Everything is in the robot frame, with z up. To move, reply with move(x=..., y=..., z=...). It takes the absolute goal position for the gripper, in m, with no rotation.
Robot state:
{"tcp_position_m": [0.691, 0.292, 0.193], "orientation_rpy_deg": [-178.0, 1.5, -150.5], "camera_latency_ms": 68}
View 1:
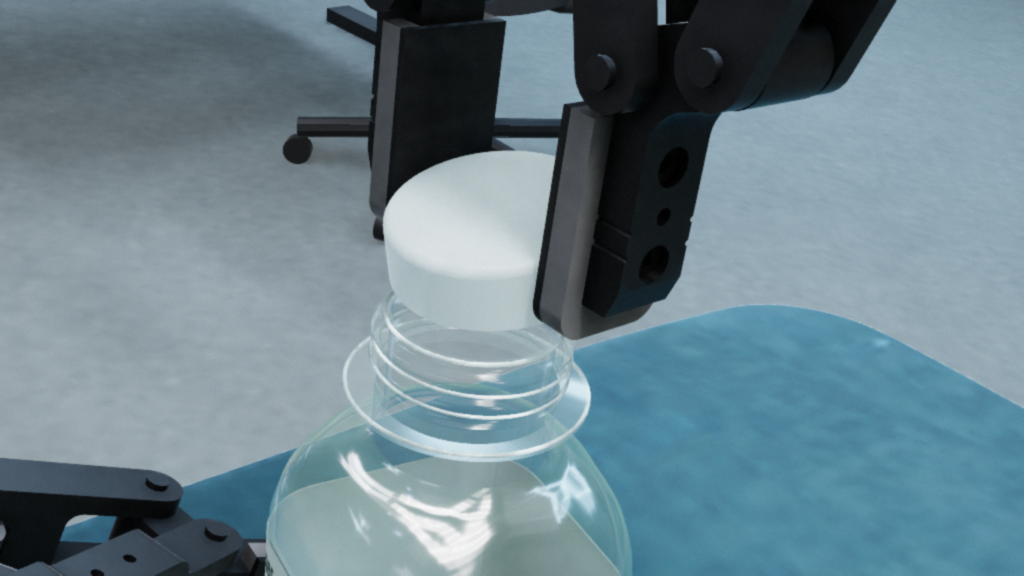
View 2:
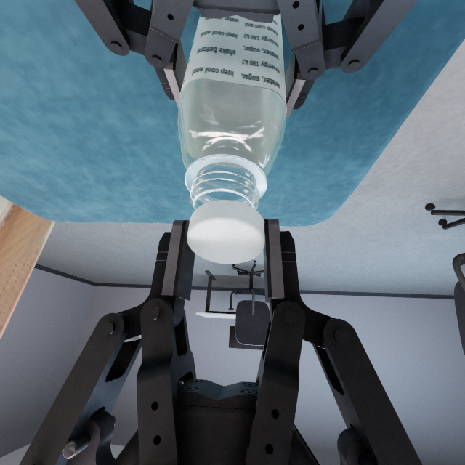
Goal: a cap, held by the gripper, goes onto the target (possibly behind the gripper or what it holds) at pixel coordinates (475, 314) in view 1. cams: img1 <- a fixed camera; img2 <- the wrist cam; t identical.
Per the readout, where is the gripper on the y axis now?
0.292 m
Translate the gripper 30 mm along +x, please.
move(x=0.721, y=0.292, z=0.193)
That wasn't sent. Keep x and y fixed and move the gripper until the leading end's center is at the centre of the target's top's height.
move(x=0.691, y=0.292, z=0.185)
